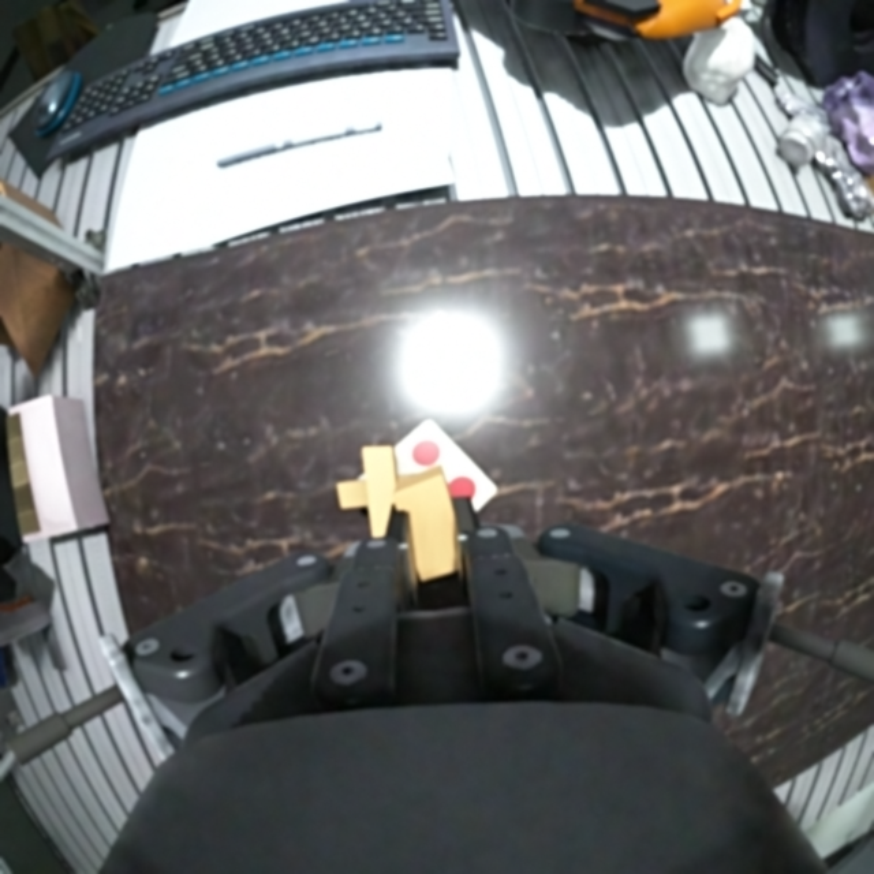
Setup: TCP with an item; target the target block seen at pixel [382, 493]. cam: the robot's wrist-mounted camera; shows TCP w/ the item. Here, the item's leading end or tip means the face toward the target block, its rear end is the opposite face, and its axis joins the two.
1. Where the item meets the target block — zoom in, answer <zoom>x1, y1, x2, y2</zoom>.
<zoom>340, 390, 540, 590</zoom>
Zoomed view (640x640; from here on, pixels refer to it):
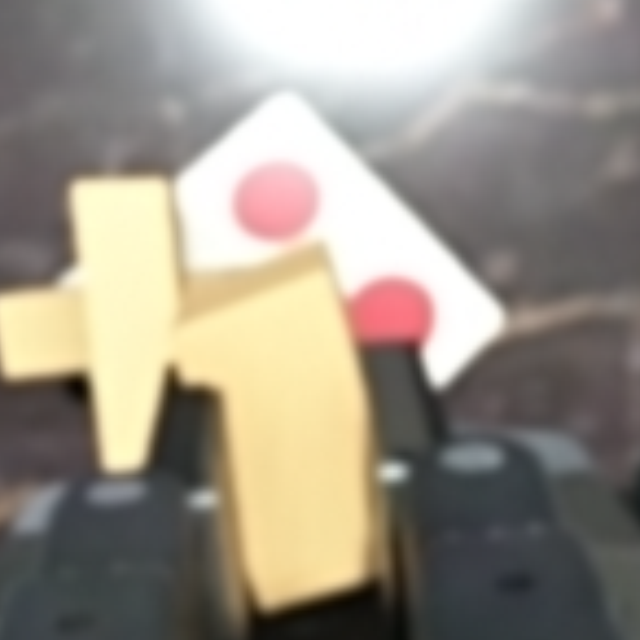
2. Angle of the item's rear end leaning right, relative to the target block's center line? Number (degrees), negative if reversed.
0
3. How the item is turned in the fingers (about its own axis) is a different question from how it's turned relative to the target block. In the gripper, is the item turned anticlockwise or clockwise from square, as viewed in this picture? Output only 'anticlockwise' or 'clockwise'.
anticlockwise
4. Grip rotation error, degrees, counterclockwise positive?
+10°
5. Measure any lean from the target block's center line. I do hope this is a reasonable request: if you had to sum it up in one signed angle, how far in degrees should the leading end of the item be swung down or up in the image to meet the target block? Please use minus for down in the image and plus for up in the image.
-14°
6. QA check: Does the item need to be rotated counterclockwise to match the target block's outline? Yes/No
No
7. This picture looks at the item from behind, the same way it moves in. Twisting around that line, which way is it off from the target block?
Counterclockwise.
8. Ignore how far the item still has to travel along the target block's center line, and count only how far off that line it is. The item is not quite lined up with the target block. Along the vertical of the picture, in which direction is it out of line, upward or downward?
Downward
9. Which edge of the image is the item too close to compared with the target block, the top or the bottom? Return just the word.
bottom
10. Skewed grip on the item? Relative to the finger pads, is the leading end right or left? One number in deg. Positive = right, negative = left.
2
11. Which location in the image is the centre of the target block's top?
[134, 330]
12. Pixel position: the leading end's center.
[295, 397]
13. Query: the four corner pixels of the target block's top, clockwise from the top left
[72, 185], [165, 175], [198, 473], [105, 481]
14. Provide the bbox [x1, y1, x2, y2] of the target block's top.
[72, 175, 198, 481]
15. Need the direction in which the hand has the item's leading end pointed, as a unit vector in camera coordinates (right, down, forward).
[0.00, -0.22, 0.98]
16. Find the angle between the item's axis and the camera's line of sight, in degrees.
23°
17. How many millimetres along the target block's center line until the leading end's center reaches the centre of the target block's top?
Hard to tell when looking along the axis: probably 17 to 38 mm. A side view would help.
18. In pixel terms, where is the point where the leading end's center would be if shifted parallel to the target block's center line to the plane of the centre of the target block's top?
[299, 363]
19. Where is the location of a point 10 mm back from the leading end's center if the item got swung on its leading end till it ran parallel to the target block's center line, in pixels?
[293, 411]
